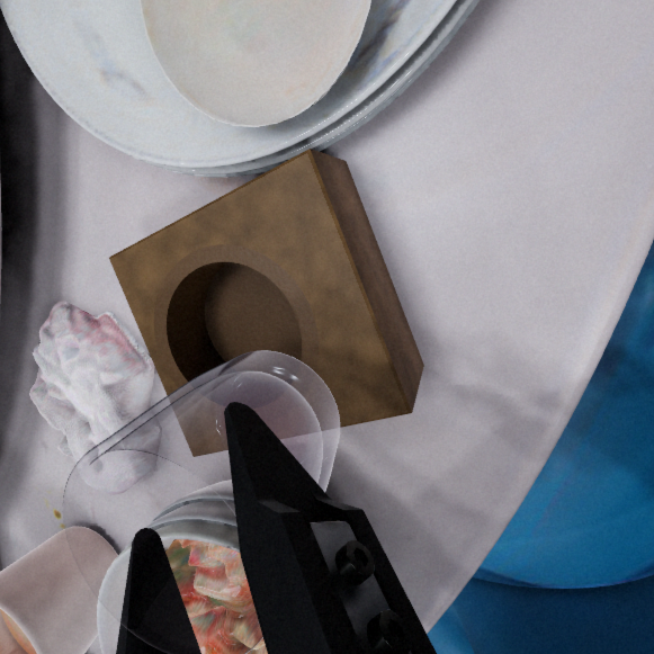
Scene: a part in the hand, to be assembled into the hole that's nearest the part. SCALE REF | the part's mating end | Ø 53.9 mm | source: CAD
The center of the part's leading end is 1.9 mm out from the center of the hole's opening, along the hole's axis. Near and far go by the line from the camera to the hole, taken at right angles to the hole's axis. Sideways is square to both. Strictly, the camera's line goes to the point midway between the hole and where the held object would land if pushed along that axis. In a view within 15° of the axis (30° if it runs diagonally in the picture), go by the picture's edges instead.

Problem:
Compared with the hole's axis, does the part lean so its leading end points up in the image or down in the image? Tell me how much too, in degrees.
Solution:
Up, 1°

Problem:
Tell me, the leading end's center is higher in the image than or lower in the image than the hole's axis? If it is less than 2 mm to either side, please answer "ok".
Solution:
Lower
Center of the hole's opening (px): [229, 338]
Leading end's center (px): [273, 414]
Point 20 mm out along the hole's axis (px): [199, 355]
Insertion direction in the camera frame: [0.40, -0.22, 0.89]
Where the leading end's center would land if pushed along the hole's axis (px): [275, 412]
